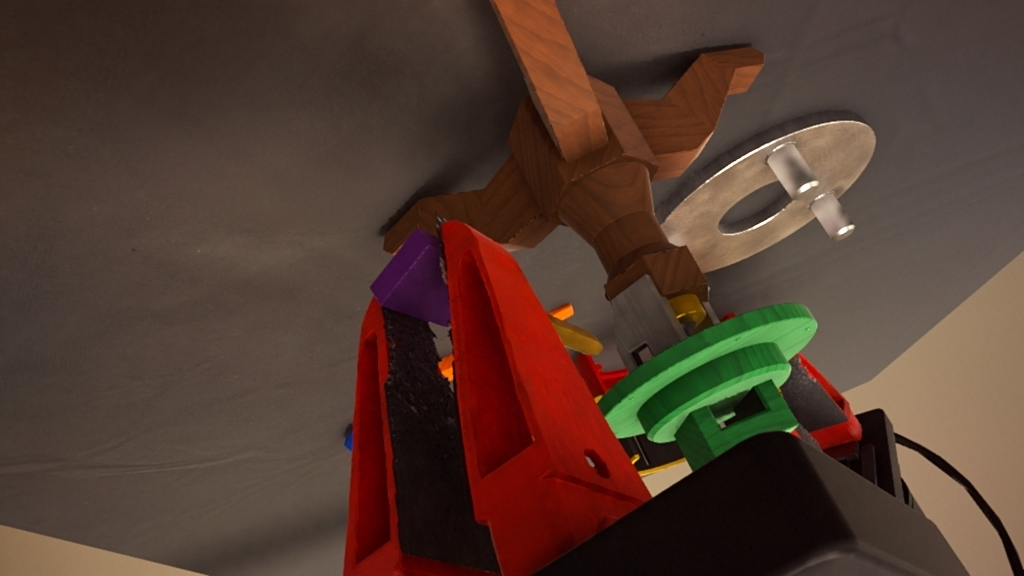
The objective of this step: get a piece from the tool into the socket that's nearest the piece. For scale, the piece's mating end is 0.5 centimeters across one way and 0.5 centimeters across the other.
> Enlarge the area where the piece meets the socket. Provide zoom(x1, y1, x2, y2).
zoom(530, 250, 680, 400)
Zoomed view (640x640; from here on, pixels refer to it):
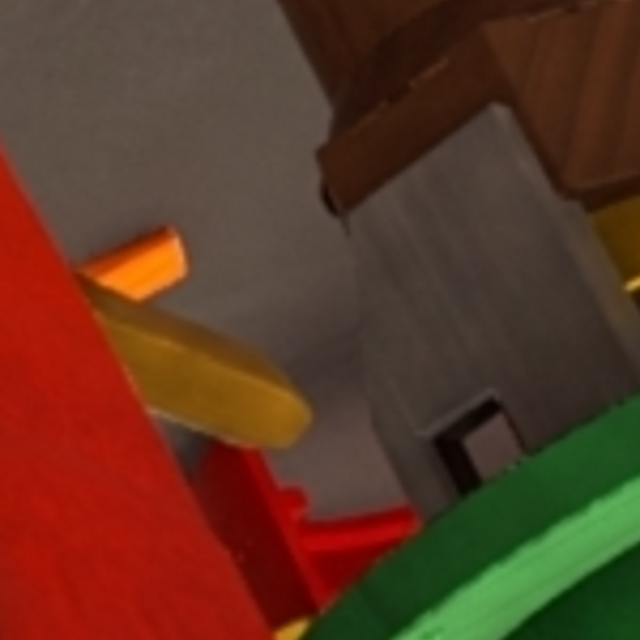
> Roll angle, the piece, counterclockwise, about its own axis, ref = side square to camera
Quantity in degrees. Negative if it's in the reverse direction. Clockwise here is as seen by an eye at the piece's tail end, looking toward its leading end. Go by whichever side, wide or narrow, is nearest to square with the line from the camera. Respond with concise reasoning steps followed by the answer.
Across its leading end, its midline runs from (263, 434) to (303, 389)
Square to the camera, that would run from (271, 440) to (294, 382)
So it's rolled about 24° clockwise
So: -24
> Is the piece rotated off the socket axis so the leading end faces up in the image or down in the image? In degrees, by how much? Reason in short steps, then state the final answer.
Leading end at (283, 411)
10 mm back along its center line: (196, 376)
If it were straight, that would be at (187, 408)
The difference has a component of 32.3 px up in the image
At about 16.66 px/mm, that's 32.3 / 16.66 = 1.9 mm
Its tail end leans asin(1.9 / 10) = 11° that way, so its leading end points down in the image
So: 11° down
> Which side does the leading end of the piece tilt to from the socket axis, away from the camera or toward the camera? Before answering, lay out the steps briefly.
Leading end at (283, 411)
10 mm back along its center line: (196, 376)
If it were straight, that would be at (187, 408)
The difference has a component of 5.9 px toward the camera
At about 13.42 px/mm, that's 5.9 / 13.42 = 0.4 mm
Its tail end leans asin(0.4 / 10) = 2° that way, so its leading end points away from the camera
So: Away
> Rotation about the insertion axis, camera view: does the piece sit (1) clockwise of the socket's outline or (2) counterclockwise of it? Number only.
2
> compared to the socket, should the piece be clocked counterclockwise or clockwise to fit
clockwise
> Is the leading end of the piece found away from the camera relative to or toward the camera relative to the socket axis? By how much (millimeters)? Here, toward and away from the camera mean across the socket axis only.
0.5 mm toward
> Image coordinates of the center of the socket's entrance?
(476, 453)
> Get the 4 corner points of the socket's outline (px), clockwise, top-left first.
(426, 438), (489, 394), (528, 469), (464, 513)
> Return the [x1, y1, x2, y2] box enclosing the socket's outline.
[426, 394, 528, 513]
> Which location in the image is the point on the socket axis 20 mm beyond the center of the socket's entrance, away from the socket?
(308, 451)
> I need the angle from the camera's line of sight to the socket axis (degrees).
32
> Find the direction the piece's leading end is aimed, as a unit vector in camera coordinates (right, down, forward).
[0.60, 0.27, 0.75]
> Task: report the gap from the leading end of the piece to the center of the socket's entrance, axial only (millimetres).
23.6
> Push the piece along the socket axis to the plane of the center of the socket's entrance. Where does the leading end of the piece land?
(483, 418)
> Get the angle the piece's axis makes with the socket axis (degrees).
11
